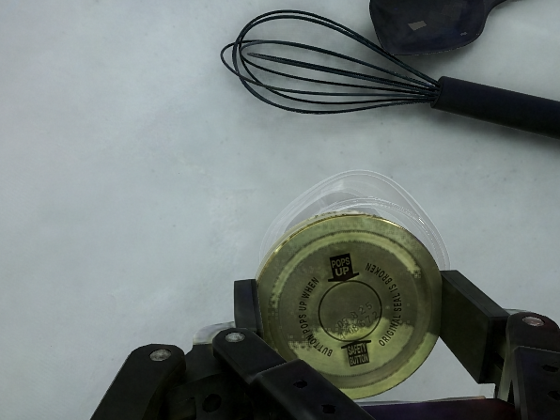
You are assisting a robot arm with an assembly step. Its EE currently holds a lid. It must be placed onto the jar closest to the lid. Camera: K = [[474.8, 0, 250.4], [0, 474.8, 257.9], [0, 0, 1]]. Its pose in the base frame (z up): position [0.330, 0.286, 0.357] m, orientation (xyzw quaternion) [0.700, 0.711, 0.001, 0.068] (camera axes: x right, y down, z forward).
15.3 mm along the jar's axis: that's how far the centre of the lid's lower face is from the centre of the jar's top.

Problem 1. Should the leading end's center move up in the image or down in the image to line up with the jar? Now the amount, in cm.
0.7 cm up
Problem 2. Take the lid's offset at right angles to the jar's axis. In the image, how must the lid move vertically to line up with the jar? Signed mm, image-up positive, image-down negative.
+7 mm
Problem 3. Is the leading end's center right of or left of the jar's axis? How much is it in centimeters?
1.1 cm left
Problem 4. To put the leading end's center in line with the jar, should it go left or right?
Right
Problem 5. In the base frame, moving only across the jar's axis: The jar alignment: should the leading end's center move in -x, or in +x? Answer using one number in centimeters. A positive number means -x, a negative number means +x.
0.7
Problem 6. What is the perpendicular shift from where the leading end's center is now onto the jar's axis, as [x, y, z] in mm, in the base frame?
[-7.2, 10.7, 0.0]
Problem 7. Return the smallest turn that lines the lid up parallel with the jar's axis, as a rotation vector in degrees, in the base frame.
[8, -6, 0]
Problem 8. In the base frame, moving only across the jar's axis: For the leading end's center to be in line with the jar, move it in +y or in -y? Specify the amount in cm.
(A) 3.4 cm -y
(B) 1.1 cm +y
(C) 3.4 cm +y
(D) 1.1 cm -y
B
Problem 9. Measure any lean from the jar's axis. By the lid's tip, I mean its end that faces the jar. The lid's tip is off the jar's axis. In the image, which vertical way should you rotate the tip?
Down
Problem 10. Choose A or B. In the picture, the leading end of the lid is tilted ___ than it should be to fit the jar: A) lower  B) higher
B
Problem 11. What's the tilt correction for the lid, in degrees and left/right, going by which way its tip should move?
7.5° right
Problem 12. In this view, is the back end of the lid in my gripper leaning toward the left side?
No
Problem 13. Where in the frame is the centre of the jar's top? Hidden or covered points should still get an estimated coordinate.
[367, 277]
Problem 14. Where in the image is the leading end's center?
[342, 302]
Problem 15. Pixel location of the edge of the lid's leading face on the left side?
[250, 304]
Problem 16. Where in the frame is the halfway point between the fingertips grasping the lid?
[339, 292]
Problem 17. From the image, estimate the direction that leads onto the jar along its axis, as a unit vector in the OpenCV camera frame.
[0.09, -0.10, 0.99]
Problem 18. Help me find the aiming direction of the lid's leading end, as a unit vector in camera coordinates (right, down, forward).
[-0.04, -0.20, 0.98]
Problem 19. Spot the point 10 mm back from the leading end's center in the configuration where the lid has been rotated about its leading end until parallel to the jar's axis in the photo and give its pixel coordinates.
[345, 308]
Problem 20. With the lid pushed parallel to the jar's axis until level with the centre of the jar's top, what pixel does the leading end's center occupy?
[338, 294]
